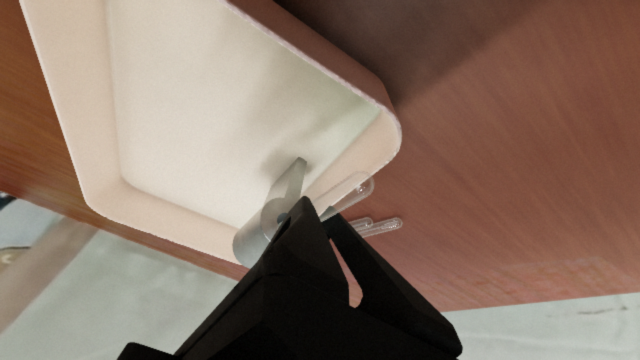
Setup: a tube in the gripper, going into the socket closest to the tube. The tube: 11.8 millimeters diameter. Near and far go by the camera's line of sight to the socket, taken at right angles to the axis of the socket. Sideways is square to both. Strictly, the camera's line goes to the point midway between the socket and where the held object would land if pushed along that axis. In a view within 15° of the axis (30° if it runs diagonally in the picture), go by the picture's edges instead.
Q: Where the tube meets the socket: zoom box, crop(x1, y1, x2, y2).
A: crop(240, 190, 340, 290)
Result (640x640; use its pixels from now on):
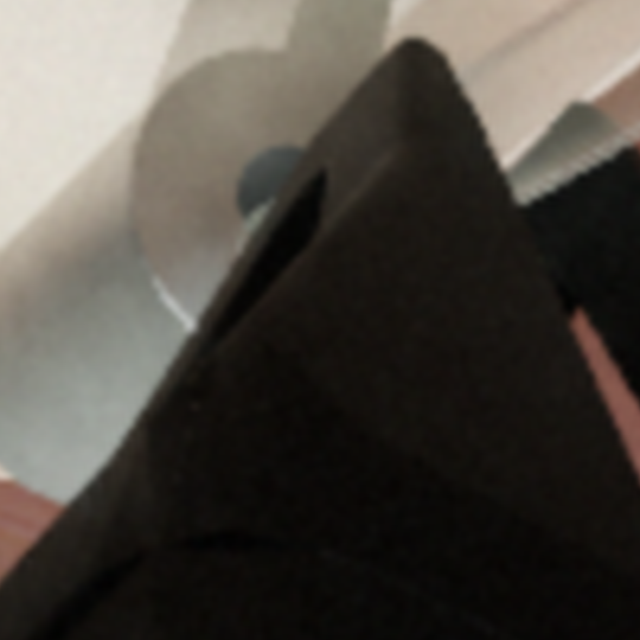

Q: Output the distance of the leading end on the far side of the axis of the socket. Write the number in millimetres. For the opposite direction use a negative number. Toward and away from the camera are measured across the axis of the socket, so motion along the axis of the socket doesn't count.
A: -9.9

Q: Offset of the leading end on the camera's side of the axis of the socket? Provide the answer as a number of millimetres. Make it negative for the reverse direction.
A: +9.9

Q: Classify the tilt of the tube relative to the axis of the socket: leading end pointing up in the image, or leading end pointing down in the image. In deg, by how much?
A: up, 2°

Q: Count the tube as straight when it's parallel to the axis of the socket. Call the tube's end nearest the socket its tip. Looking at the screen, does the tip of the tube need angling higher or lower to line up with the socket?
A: Lower

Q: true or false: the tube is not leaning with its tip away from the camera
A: false

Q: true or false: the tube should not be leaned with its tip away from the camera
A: true
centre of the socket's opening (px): (295, 204)
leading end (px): (292, 260)
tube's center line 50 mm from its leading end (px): (603, 68)
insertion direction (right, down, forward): [-0.57, 0.48, 0.67]
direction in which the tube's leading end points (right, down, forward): [-0.55, 0.43, 0.72]
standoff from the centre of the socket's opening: 8.1 mm
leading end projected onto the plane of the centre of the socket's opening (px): (253, 288)
